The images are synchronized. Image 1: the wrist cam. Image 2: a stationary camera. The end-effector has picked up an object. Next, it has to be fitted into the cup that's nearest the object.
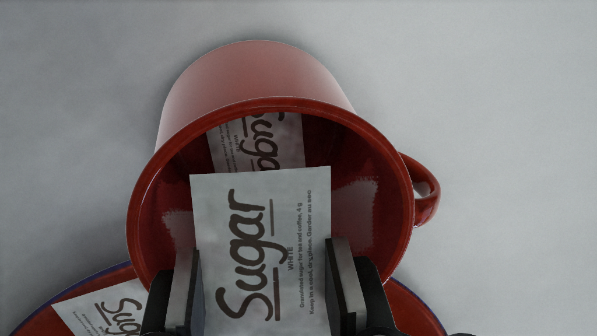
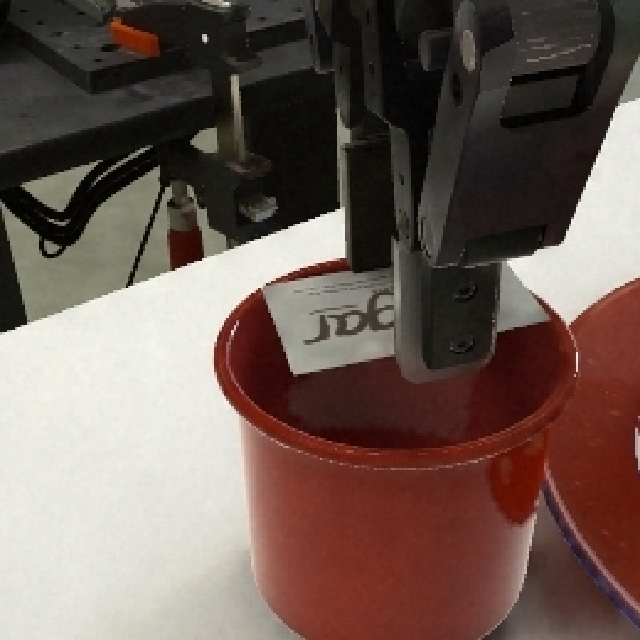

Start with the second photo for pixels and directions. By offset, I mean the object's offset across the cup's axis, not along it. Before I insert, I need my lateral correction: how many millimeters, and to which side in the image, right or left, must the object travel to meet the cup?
1.5 mm, right
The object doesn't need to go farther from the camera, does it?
Yes, it does.
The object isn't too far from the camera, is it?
No, it isn't.
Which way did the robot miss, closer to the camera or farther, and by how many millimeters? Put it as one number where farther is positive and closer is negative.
-4.6 mm
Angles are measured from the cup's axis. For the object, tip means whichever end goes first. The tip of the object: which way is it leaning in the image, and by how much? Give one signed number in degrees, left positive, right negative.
-4°
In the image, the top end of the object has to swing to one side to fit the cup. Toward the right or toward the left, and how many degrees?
Toward the right, 4°
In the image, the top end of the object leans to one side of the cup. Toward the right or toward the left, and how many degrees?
Toward the left, 4°
